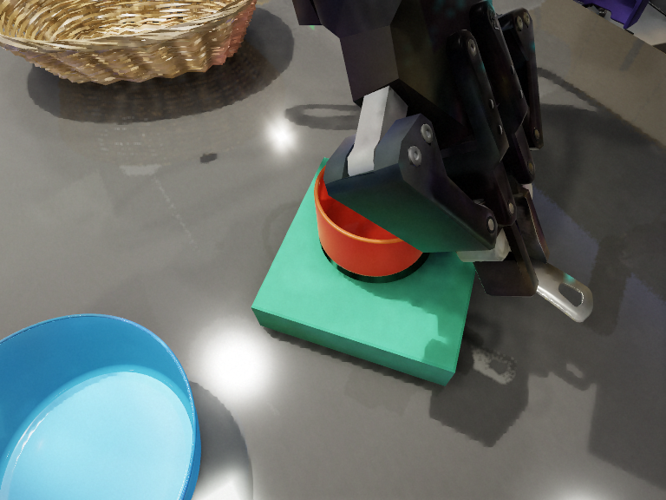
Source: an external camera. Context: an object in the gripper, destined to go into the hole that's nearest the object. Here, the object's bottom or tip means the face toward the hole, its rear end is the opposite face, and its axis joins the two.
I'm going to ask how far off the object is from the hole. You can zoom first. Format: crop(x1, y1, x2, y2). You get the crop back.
crop(230, 100, 490, 360)
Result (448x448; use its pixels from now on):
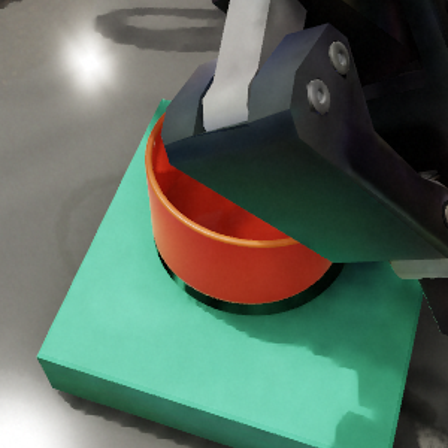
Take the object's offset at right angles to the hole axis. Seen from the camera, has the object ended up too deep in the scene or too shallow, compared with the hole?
Too shallow
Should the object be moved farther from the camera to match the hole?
Yes
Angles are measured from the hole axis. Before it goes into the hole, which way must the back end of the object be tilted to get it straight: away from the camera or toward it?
The back end must be tilted 4° toward the camera.
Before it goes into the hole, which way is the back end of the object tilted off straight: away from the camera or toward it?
The back end is tilted 4° away from the camera.
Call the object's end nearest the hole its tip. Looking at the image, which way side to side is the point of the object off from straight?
Left
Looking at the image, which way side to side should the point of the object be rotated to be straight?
Right
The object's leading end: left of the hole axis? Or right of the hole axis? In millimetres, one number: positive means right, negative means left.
-2.3
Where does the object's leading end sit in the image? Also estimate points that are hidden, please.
[244, 227]
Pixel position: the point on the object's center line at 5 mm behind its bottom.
[245, 217]
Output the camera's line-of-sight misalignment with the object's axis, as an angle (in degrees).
39°
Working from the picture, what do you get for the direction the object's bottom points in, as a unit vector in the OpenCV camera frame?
[-0.02, 0.58, 0.81]
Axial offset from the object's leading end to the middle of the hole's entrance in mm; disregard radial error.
4.0 mm
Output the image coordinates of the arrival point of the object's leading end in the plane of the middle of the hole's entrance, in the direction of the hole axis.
[243, 234]
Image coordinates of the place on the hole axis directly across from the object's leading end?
[252, 218]
